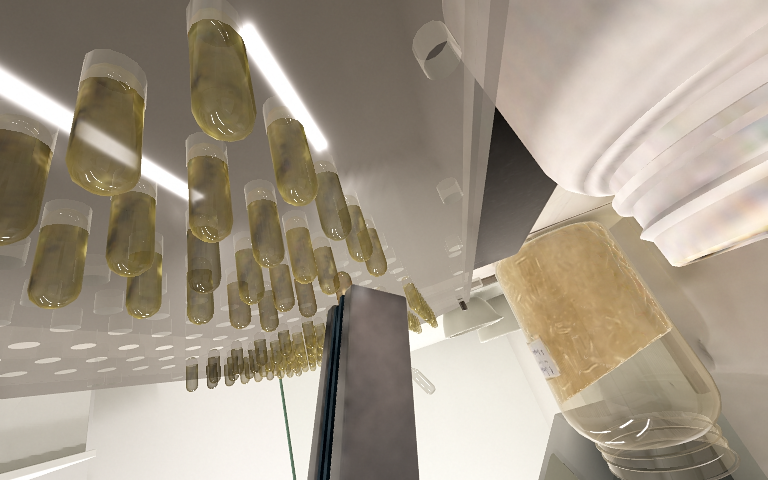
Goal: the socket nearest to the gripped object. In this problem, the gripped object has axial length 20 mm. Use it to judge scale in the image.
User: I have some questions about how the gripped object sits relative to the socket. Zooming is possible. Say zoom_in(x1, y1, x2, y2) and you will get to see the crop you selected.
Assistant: zoom_in(290, 210, 390, 310)
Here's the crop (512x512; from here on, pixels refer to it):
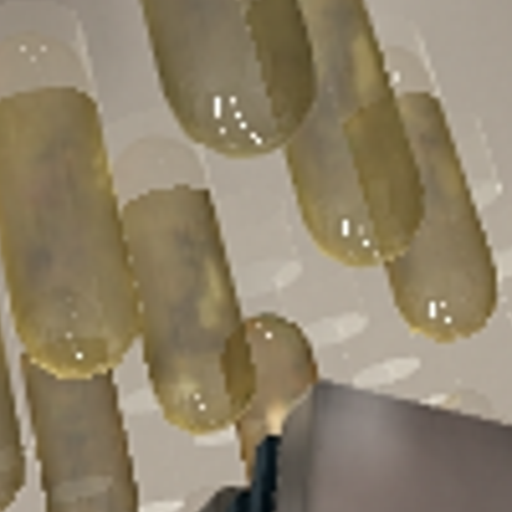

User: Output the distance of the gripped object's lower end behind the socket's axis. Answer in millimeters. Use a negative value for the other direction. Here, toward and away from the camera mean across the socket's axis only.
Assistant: -4

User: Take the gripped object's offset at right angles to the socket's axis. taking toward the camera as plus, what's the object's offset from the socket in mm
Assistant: +4 mm

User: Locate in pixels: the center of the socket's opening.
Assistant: (257, 278)

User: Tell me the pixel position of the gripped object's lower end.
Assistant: (257, 319)

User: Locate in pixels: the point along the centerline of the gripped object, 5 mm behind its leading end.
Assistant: (274, 386)

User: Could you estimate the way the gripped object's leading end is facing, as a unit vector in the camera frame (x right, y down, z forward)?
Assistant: [-0.29, -0.83, 0.48]

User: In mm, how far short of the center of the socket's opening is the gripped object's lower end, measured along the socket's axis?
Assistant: 4 mm

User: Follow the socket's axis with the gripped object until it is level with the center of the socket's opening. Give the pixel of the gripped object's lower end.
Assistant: (242, 260)

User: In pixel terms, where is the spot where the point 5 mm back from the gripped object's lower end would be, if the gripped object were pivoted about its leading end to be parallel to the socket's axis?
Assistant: (275, 387)
